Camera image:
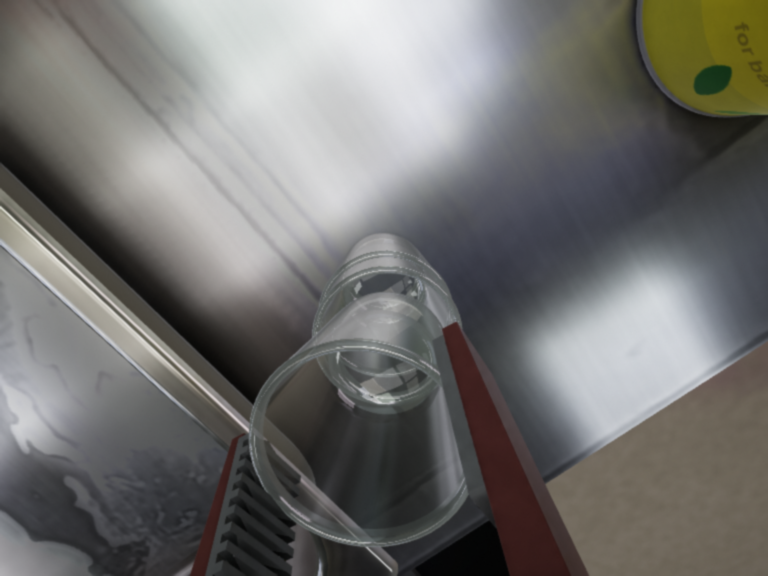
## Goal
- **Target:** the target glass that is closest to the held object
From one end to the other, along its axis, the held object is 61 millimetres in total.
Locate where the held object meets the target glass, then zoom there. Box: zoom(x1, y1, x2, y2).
zoom(240, 150, 550, 460)
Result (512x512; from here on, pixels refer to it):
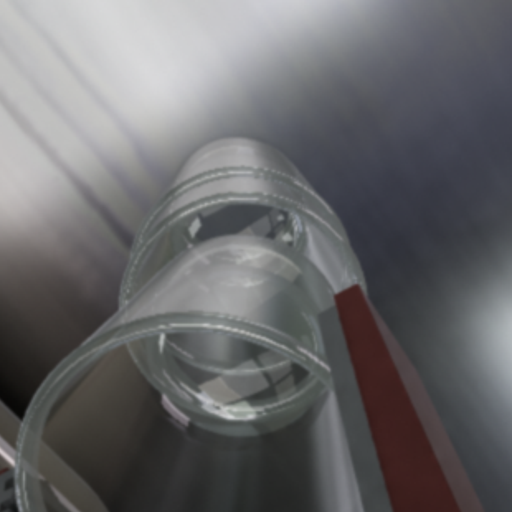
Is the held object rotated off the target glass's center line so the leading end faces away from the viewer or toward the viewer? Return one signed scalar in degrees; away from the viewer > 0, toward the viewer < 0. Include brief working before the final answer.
If it were straight, the held object would be seen about 26° from end-on
It's seen about 24° from end-on
Its tail end leans 26 - 24 = 2° toward the viewer, so its leading end points away from the viewer
Final answer: 2
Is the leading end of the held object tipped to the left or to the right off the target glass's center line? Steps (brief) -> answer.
Leading end at [244, 326]
50 mm back along its center line: [209, 460]
If it were straight, that would be at [253, 475]
The difference has a component of 42.5 px to the left
At about 6.86 px/mm, that's 42.5 / 6.86 = 6.2 mm
Its tail end leans asin(6.2 / 50) = 7° that way, so its leading end points to the right
Final answer: Right
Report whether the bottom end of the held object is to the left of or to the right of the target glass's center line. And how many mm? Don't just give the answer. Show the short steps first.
Leading end at [244, 326], target glass at [244, 313]
Gap along the axis ≈ 4.3 mm
Pushed straight in, it lands at [243, 317]
Its miss has a component of 0.8 px to the left
Scale that way ≈ 4.8 px/mm
Offset = 0.8 / 4.8 = 0.2 mm
Final answer: Left, 0.2 mm
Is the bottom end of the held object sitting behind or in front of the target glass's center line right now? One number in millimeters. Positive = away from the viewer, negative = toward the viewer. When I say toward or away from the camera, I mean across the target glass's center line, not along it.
0.7
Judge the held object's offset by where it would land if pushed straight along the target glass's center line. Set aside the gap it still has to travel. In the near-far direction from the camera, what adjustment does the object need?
Move it nearer the camera.
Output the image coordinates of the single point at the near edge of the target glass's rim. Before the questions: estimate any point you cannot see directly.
[237, 203]
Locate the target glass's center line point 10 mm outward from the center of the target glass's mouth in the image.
[245, 335]
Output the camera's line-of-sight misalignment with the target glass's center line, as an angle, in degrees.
25 degrees
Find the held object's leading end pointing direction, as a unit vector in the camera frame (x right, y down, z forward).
[0.11, -0.28, 0.95]
